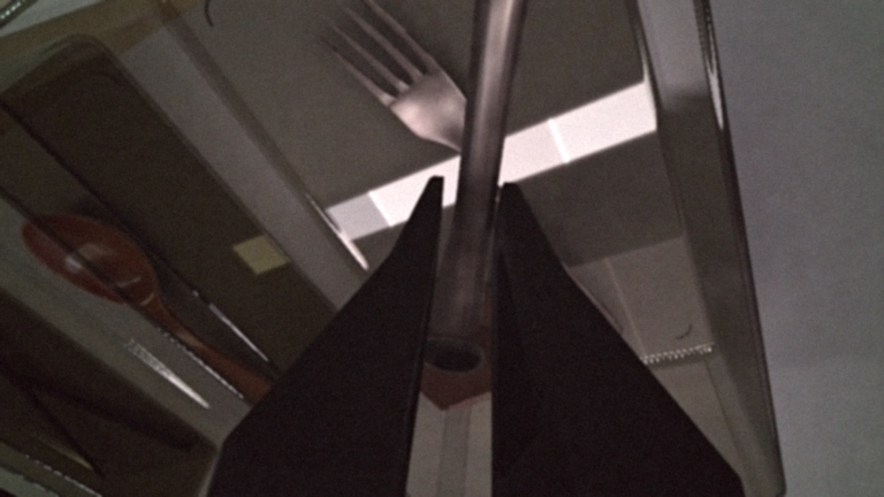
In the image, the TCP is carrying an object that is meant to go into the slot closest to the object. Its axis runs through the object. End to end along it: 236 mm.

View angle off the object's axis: 31°
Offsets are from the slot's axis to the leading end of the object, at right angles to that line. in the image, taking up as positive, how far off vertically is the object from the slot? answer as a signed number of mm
+6.4 mm
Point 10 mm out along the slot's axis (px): (446, 352)
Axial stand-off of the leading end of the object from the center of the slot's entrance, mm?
Hard to tell when looking along the axis: probably 0 to 10 mm. A look from the side would settle it.
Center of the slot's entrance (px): (449, 355)
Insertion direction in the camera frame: [0.14, 0.31, 0.94]
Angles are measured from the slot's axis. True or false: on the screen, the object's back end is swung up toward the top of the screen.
True
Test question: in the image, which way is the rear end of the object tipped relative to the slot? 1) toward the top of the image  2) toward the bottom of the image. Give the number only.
1
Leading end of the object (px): (450, 334)
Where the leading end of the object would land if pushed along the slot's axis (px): (452, 336)
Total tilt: 25°
